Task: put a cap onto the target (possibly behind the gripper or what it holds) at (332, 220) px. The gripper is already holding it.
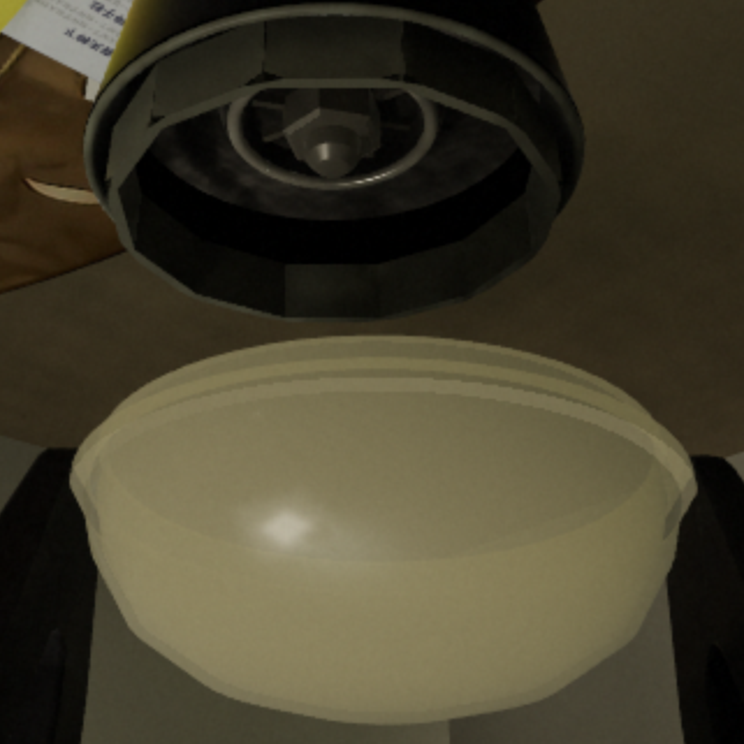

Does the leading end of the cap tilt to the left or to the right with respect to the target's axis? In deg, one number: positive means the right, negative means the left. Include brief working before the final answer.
Leading end at (376, 473)
20 mm back along its center line: (380, 698)
If it were straight, that would be at (382, 700)
The difference has a component of 3.0 px to the left
At about 11.65 px/mm, that's 3.0 / 11.65 = 0.3 mm
Its back end leans asin(0.3 / 20) = 1° that way, so its leading end points to the right
=> 1
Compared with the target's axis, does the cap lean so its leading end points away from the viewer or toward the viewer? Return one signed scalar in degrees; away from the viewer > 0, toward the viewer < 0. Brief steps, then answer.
If it were straight, the cap would be seen about 71° from end-on
It's seen about 68° from end-on
Its back end leans 71 - 68 = 3° toward the viewer, so its leading end points away from the viewer
=> 3
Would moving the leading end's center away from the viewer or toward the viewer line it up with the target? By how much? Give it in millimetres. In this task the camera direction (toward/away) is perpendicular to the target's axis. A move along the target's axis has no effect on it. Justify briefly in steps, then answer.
Leading end at (376, 473), target at (332, 220)
Gap along the axis ≈ 29.6 mm
Pushed straight on, it lands at (369, 217)
Its miss has a component of 2.7 px toward the viewer
Scale that way ≈ 4.74 px/mm
Offset = 2.7 / 4.74 = 0.6 mm
=> 0.6 mm away
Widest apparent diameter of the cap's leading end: 568 px
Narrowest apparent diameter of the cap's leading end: 229 px
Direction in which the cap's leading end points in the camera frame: [0.03, -0.78, 0.62]
